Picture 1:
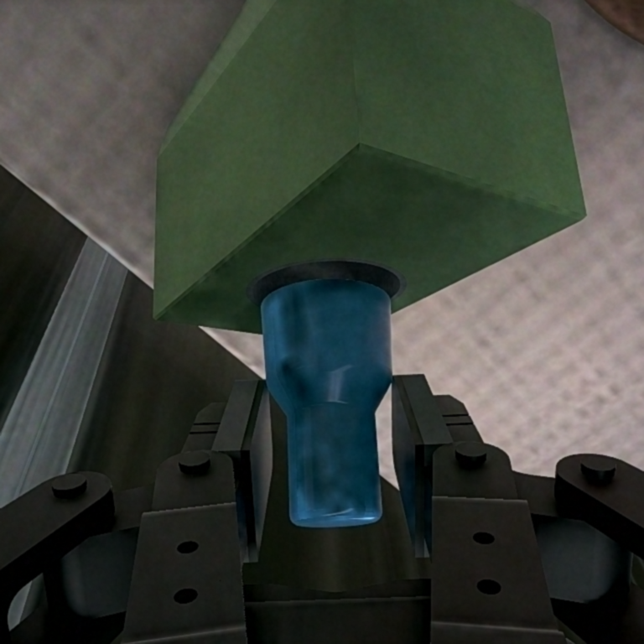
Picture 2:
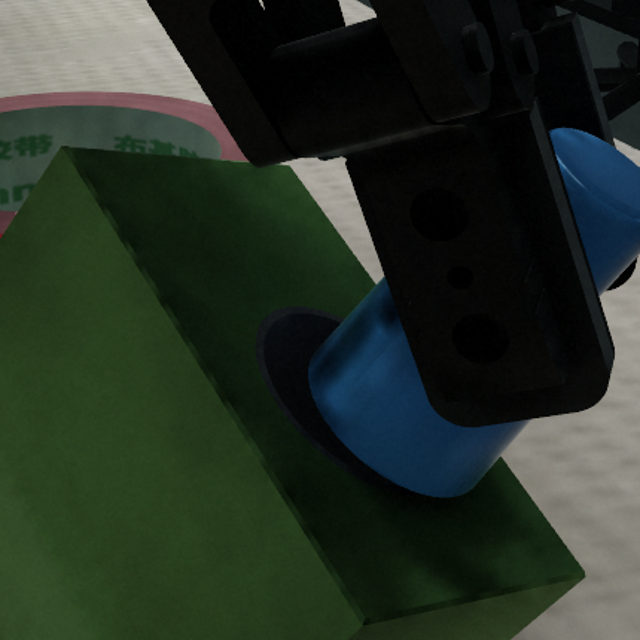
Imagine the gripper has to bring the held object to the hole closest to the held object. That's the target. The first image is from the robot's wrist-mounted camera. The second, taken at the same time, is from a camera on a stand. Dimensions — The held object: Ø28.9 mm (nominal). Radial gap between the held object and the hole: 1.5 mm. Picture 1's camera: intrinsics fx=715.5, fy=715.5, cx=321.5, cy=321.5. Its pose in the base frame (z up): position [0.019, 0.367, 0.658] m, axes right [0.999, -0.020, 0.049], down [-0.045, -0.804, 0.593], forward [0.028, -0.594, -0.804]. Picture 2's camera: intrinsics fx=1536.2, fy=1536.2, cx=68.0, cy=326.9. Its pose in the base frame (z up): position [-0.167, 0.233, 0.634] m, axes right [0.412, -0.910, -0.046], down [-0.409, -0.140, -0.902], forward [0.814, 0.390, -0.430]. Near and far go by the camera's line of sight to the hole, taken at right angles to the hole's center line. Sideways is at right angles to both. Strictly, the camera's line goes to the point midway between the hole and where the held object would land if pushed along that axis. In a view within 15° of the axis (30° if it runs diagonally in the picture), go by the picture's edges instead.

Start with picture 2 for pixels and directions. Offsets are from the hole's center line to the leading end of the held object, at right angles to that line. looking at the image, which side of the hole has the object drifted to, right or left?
right
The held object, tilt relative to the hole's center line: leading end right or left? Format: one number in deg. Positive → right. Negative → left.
2
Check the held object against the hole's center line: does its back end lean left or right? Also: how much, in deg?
left, 2°
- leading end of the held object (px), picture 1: (325, 305)
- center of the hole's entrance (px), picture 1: (326, 290)
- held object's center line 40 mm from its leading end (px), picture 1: (334, 486)
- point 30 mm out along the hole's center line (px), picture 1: (334, 428)
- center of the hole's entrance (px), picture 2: (357, 397)
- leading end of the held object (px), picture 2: (394, 417)
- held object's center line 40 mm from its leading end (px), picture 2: (574, 213)
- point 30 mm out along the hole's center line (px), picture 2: (492, 252)
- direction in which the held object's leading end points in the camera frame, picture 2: [-0.45, 0.68, 0.58]
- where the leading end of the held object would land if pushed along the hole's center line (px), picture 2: (389, 423)
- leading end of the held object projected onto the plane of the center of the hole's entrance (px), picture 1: (325, 299)
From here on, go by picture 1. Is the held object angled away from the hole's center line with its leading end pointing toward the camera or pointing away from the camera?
away
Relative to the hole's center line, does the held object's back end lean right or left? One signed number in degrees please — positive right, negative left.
0
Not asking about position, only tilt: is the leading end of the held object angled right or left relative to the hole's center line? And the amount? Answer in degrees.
0°
